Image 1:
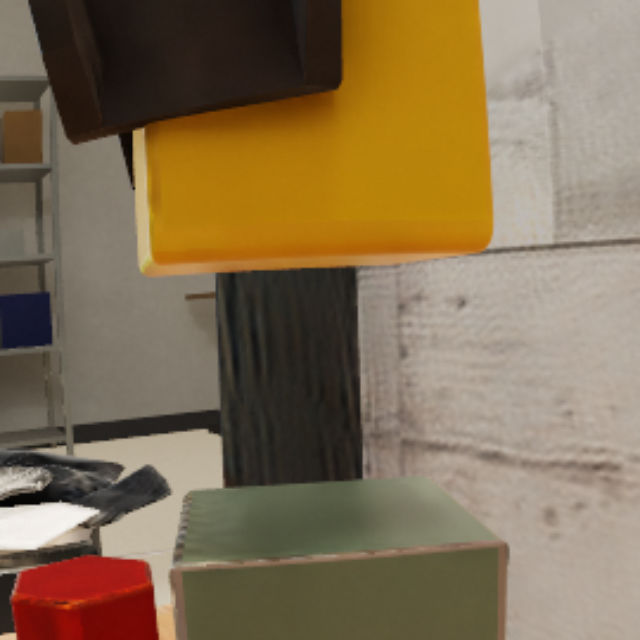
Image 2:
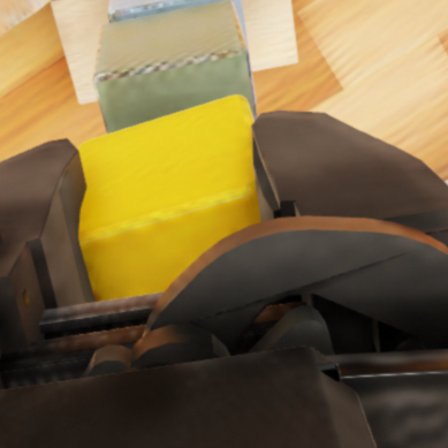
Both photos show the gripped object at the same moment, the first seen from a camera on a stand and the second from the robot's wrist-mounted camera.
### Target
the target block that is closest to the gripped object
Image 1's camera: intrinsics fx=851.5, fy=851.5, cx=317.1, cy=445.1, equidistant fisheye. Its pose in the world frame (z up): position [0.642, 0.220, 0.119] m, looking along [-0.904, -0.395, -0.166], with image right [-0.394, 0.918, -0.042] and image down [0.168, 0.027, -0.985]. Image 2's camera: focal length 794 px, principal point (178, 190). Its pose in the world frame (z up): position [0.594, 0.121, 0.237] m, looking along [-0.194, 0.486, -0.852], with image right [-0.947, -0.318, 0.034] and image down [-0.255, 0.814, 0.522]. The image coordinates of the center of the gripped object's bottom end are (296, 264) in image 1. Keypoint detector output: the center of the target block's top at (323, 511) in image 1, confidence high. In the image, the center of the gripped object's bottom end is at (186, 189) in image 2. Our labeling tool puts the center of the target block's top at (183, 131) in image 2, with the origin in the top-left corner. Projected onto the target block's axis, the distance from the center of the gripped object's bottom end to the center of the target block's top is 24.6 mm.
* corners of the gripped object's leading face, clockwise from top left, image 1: (149, 264), (498, 251), (393, 265), (139, 278)
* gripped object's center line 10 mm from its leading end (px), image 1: (290, 162)
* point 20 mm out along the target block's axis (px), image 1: (315, 310)
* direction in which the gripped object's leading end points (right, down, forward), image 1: [0.05, 0.98, 0.17]
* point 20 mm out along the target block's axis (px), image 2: (187, 184)
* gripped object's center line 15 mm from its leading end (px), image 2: (189, 240)
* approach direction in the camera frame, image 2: [-0.03, -0.52, 0.85]
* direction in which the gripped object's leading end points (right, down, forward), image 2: [-0.03, -0.52, 0.86]
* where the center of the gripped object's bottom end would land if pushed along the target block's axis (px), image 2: (180, 124)
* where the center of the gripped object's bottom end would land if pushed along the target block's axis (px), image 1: (307, 513)
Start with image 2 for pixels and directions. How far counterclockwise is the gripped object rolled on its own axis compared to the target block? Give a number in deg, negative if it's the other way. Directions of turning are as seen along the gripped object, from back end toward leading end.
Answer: 7.5
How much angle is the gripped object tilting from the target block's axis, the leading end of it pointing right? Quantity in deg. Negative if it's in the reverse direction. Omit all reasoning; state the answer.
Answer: 0.4
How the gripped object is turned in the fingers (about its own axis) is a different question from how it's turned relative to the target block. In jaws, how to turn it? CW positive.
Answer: +8.5°
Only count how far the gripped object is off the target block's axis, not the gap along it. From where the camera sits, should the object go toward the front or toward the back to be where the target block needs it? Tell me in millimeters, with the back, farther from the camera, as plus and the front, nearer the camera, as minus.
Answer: +1.7 mm
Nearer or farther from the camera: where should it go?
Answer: farther
